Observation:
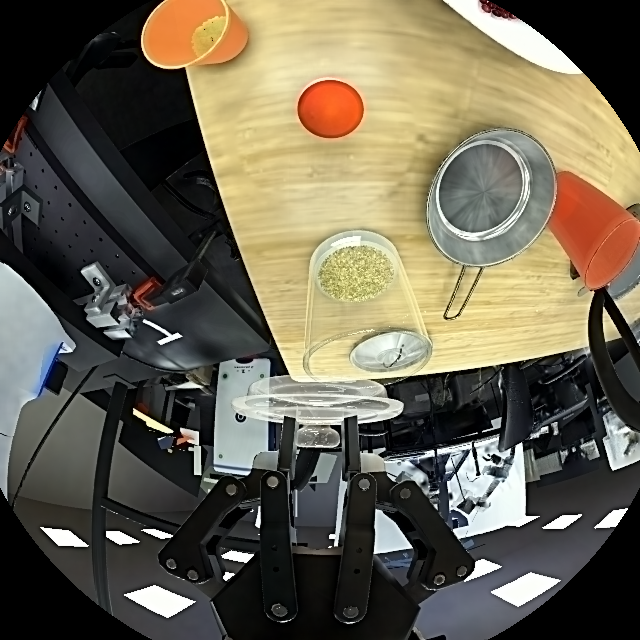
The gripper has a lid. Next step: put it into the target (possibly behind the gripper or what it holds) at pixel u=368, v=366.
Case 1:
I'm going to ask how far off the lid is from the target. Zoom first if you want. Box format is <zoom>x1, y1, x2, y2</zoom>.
<zoom>100, 180, 490, 570</zoom>
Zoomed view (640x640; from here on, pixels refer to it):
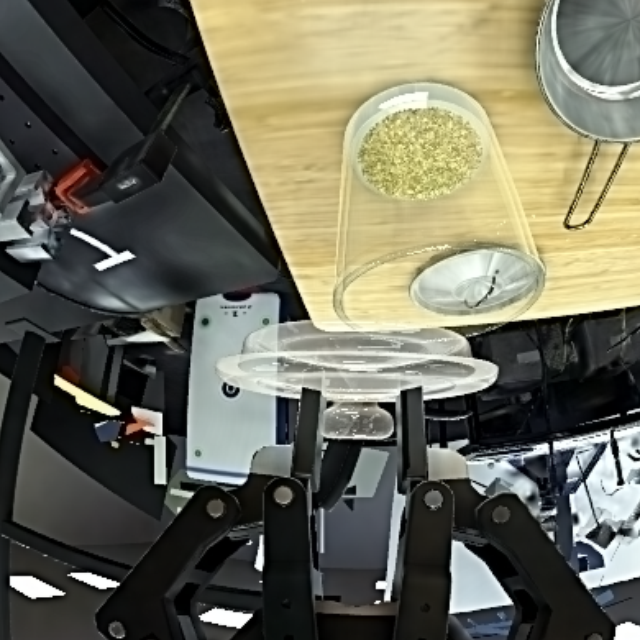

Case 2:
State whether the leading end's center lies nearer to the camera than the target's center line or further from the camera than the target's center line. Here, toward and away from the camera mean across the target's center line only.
Nearer

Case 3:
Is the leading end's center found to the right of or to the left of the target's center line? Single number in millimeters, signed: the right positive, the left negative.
-31.7

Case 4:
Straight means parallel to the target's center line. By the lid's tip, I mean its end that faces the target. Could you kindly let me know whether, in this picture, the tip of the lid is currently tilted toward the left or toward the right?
The tip is tilted toward the right.

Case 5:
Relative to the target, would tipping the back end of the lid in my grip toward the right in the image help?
Yes

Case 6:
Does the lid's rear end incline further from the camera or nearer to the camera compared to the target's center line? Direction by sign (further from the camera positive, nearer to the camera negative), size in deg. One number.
8

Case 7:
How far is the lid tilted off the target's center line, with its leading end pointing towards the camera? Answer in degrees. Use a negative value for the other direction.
8
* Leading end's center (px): (356, 347)
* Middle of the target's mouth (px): (440, 305)
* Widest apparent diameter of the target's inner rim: 199 px
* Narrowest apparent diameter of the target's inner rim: 88 px
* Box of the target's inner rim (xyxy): [341, 250, 539, 340]
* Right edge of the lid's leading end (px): (468, 344)
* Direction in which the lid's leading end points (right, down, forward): [0.02, -0.88, 0.48]

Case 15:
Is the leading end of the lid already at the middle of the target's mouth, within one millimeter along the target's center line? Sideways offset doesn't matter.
No
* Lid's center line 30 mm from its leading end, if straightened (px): (357, 434)
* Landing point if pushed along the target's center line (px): (356, 289)
